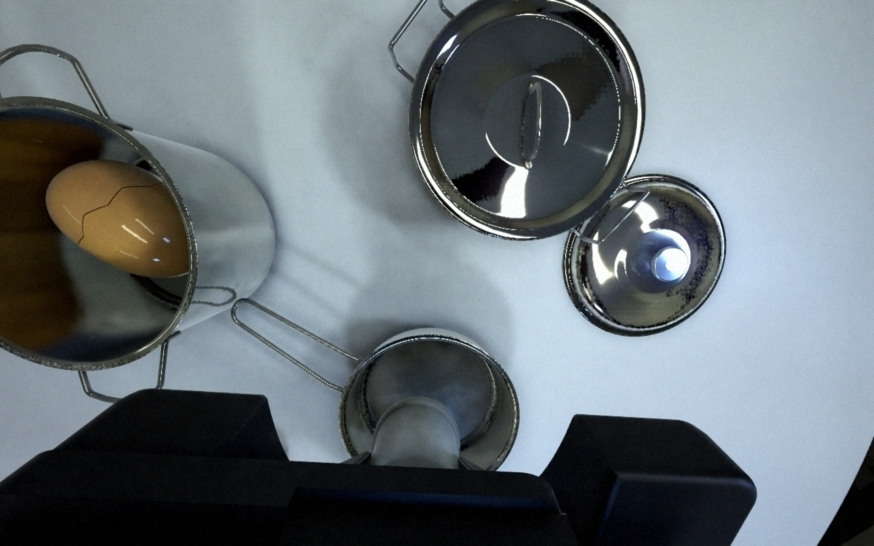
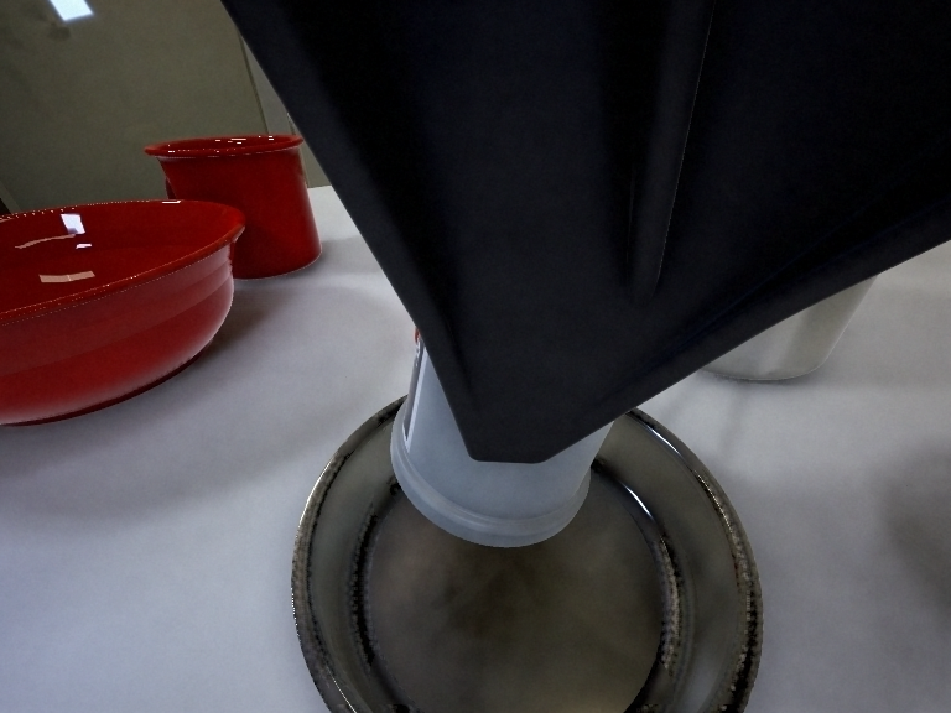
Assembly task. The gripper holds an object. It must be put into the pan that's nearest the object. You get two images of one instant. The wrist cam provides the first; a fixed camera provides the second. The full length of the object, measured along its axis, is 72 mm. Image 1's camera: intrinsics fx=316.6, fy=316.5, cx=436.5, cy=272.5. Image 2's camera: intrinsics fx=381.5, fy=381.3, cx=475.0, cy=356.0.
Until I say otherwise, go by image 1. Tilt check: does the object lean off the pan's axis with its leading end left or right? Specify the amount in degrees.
left, 1 degree

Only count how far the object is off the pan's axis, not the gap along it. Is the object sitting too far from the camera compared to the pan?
Yes

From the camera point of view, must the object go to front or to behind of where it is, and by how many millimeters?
To front, 7 mm

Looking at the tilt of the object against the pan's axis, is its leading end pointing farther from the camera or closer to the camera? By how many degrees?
farther, 13 degrees

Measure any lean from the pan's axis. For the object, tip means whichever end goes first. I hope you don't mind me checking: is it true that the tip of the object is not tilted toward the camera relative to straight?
Yes

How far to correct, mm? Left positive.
-7 mm

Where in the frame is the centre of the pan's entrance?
(429, 420)

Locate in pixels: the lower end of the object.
(416, 440)

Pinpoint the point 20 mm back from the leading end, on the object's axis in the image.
(415, 461)

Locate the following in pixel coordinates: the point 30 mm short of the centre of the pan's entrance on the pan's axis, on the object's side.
(429, 463)

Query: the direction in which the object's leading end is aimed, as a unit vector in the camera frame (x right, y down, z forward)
[-0.04, 0.04, 1.00]

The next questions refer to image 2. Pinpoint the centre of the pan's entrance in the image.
(515, 497)

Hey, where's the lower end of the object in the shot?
(488, 454)

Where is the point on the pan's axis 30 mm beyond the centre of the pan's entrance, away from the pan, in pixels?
(521, 401)

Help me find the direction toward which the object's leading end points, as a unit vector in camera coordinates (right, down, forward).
[-0.19, 0.78, 0.60]

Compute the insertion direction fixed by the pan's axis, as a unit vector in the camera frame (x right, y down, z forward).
[0.02, 0.82, 0.57]

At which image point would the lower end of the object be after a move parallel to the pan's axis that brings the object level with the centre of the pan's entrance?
(488, 471)

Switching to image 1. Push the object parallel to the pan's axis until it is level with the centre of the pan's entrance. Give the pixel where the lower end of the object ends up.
(416, 432)
